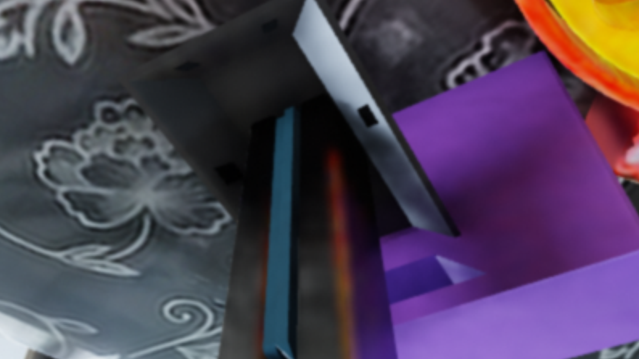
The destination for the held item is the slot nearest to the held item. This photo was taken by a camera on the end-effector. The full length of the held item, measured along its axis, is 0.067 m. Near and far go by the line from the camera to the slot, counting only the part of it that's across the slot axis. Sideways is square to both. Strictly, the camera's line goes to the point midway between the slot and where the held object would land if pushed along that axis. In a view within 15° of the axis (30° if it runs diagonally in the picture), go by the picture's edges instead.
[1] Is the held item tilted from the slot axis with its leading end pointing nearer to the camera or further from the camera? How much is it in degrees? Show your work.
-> If it were straight, the held item would be seen about 46° from end-on
It's seen about 46° from end-on
Its rear end leans 46 - 46 = 0°
So: 0°

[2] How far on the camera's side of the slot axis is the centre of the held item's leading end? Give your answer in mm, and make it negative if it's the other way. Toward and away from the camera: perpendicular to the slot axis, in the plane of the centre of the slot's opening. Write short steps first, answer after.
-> Leading end at (372,250), slot at (390,286)
Gap along the axis ≈ 2.6 mm
Pushed straight in, it lands at (377,257)
Its miss has a component of 31.1 px further from the camera
Scale that way ≈ 3.41 px/mm
Offset = 31.1 / 3.41 = 9.1 mm
So: -9.1
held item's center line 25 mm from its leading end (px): (321,176)
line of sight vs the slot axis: 42°
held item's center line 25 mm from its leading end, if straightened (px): (319,179)
